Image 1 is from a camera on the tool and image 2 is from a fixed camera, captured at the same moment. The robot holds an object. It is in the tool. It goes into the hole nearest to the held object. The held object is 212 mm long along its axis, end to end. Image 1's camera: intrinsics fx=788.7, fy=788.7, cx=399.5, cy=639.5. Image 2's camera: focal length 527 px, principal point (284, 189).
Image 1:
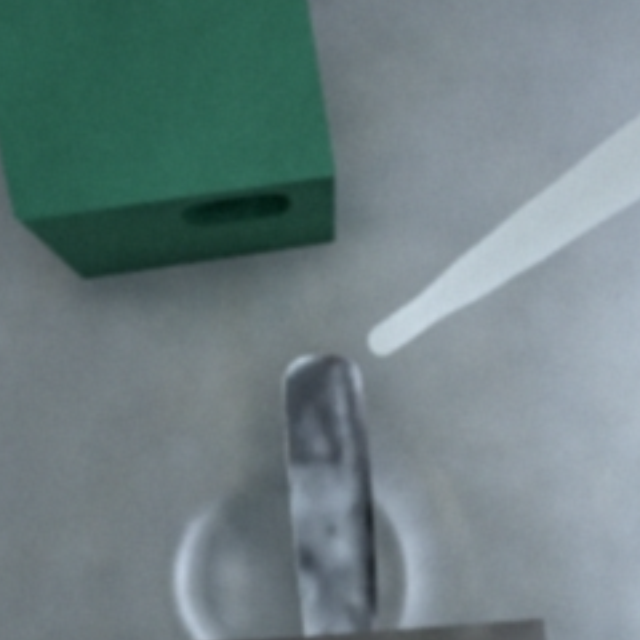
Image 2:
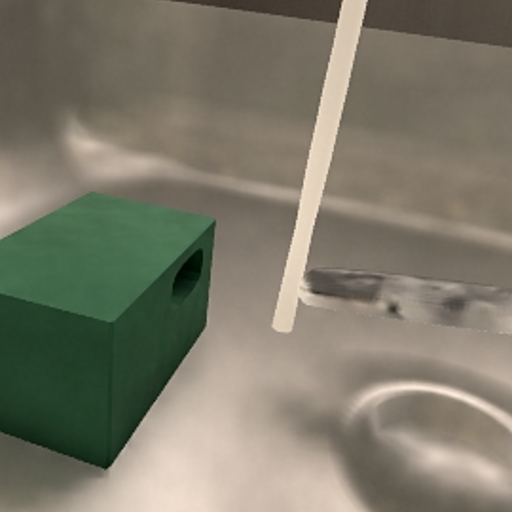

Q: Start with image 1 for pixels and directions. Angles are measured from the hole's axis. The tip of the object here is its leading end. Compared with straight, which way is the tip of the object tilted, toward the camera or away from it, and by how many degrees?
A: Away from the camera, 9°

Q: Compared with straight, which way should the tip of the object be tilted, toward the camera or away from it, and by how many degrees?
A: Toward the camera, 9°

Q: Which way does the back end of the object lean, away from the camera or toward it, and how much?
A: Toward the camera, 9 degrees.

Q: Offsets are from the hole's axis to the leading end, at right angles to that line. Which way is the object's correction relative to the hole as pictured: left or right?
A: Left

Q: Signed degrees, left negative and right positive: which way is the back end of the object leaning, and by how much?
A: -6°
